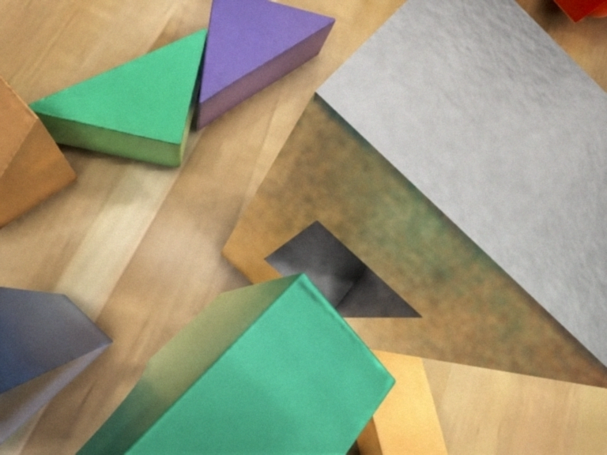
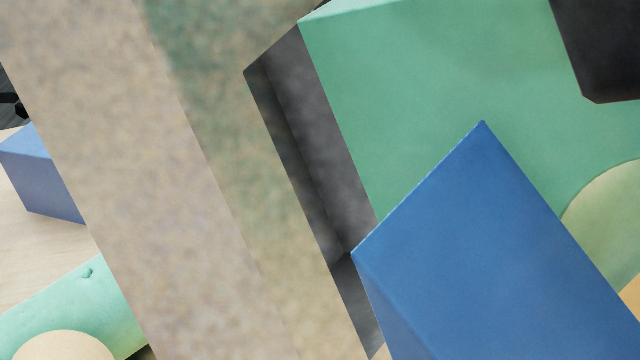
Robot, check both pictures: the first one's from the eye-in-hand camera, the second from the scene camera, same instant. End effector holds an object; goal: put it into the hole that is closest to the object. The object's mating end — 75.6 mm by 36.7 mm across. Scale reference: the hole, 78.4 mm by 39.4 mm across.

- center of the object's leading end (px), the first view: (289, 325)
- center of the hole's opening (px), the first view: (324, 281)
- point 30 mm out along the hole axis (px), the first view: (270, 349)
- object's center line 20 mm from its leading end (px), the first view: (245, 374)
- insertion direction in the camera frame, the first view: [0.62, -0.71, 0.33]
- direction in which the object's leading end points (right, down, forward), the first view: [0.64, -0.61, 0.46]
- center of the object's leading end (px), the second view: (415, 148)
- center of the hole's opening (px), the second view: (356, 175)
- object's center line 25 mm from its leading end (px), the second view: (502, 141)
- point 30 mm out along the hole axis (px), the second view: (464, 177)
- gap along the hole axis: 21 mm
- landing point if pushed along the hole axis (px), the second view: (340, 147)
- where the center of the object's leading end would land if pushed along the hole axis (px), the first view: (329, 276)

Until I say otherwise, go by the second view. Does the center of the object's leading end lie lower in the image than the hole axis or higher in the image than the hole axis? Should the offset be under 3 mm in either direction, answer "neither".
higher

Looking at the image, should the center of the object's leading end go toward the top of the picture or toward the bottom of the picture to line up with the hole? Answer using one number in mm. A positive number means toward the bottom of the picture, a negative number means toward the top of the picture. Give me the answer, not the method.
6

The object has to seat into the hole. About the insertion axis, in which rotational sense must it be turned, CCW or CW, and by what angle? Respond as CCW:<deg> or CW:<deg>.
CCW:7

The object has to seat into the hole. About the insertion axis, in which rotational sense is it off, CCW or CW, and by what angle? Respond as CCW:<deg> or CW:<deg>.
CW:7

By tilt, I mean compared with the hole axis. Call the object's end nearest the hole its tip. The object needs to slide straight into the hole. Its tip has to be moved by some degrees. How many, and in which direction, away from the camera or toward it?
9 degrees, toward the camera.

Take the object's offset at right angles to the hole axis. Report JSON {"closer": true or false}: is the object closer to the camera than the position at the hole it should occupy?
{"closer": true}

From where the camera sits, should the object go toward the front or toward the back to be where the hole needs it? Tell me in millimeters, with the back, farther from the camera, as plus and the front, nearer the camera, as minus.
+6 mm

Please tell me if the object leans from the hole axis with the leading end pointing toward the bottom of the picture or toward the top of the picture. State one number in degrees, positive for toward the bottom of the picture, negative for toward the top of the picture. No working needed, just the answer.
3

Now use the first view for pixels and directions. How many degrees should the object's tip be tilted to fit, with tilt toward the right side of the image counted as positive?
-4°

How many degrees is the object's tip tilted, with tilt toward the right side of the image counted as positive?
4°
